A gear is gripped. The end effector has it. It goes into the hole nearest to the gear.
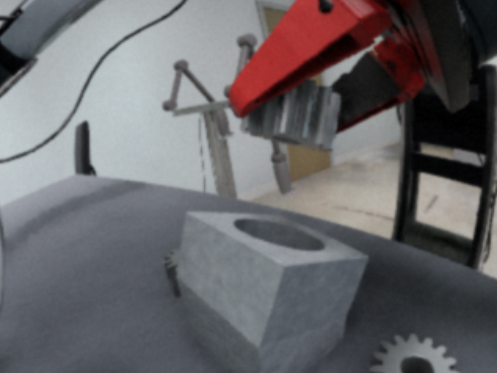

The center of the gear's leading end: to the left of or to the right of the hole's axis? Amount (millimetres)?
6.2 mm left

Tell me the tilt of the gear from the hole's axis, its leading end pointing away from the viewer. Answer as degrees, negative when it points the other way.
-1.4

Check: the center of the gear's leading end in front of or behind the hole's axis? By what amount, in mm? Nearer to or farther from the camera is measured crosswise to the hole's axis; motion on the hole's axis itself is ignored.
Can't tell exactly from this view: somewhere between 2.0 mm behind and 16.0 mm behind. I'd look again from closer, or from another side.

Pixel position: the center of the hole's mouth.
[279, 233]

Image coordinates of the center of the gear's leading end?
[286, 140]

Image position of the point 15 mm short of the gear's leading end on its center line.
[291, 109]

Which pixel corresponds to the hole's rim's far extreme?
[281, 223]

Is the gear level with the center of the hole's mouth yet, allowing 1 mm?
no

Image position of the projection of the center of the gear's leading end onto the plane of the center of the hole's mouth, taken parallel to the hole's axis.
[267, 227]
